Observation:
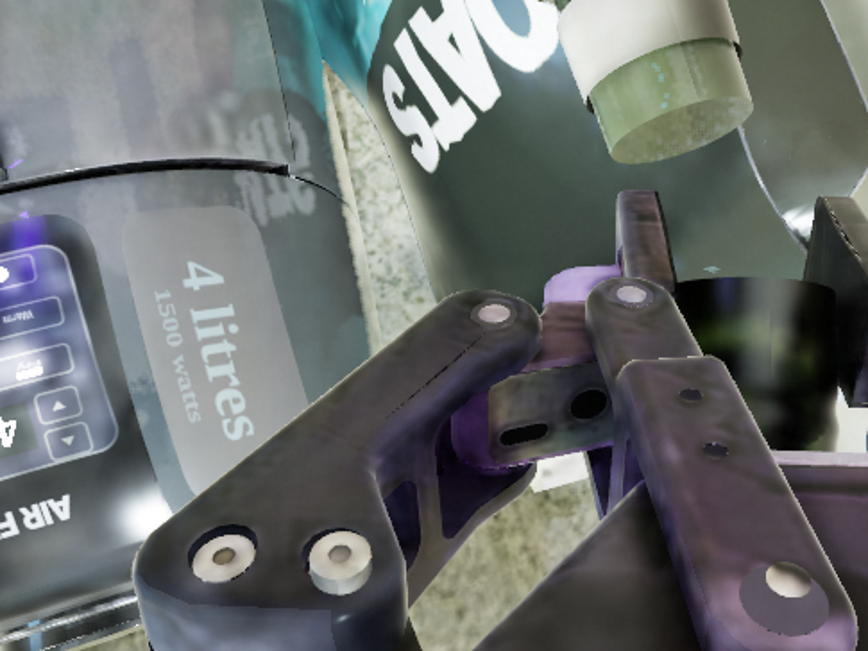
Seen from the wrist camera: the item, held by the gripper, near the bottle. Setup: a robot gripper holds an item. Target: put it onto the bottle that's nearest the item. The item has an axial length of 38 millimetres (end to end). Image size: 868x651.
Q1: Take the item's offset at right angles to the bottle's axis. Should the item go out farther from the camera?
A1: Yes

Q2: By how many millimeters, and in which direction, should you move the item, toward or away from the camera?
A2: 5 mm away from the camera

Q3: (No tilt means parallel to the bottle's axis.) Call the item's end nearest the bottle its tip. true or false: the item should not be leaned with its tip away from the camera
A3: true

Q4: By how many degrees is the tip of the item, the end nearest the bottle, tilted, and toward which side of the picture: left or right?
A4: 18° to the right

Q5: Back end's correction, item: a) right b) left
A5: a

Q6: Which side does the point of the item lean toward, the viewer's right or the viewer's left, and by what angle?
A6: The viewer's right, 18°
